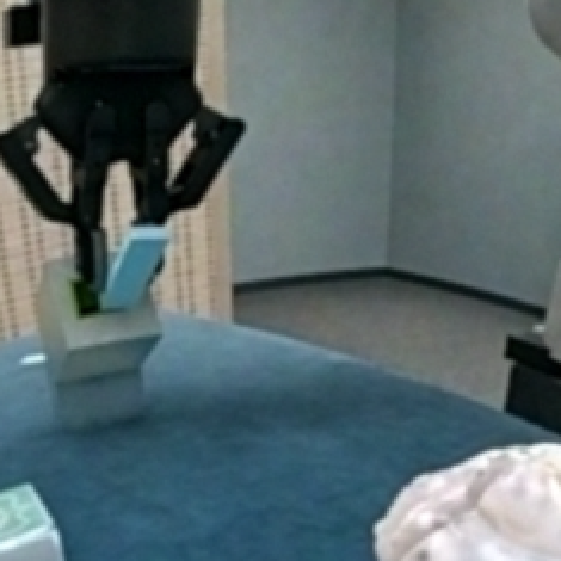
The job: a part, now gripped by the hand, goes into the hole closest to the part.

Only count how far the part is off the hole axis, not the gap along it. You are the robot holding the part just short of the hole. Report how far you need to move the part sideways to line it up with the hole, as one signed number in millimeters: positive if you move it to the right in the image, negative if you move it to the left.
-10.6 mm
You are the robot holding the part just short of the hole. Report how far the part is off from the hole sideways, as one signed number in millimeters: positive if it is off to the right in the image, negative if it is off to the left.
+10.6 mm
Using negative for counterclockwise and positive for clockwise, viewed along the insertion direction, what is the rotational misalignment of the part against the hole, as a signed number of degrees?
+9.4°
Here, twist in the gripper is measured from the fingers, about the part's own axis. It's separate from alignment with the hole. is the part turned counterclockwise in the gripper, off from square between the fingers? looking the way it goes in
no
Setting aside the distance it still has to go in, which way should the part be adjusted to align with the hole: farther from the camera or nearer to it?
Nearer
